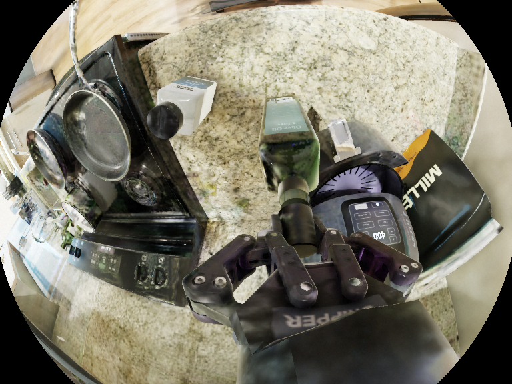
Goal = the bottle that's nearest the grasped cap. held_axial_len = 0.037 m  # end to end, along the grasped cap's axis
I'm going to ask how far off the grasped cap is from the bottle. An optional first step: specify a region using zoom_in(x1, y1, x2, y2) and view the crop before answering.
zoom_in(230, 150, 330, 250)
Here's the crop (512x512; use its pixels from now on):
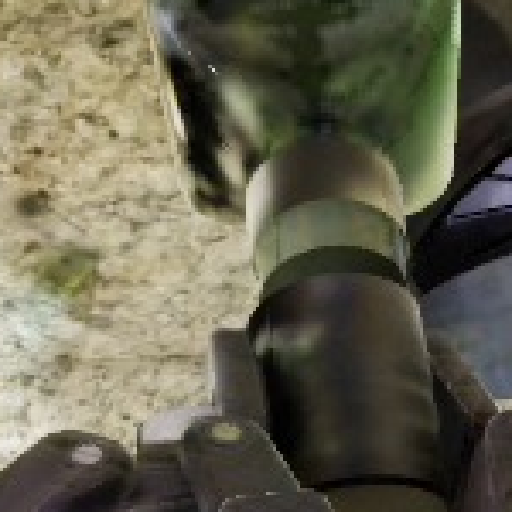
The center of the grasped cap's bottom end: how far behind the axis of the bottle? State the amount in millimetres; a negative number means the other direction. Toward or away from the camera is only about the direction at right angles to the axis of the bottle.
-2.3
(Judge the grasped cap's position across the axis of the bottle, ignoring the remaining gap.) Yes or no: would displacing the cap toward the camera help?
No
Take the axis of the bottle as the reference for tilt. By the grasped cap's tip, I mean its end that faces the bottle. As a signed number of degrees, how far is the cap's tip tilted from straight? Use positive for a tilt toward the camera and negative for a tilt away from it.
+5°
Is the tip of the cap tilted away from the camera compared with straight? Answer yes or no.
no
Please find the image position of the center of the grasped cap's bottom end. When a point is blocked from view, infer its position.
(333, 327)
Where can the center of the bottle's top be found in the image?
(333, 297)
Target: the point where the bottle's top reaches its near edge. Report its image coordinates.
(328, 245)
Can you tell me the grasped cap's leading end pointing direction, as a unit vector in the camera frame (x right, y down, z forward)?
[0.03, -0.75, 0.67]
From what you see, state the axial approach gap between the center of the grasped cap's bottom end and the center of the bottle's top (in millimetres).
8.8 mm
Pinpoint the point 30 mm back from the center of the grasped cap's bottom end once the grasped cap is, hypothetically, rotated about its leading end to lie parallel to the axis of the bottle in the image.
(344, 474)
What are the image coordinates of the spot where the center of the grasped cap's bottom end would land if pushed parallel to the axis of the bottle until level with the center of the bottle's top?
(329, 289)
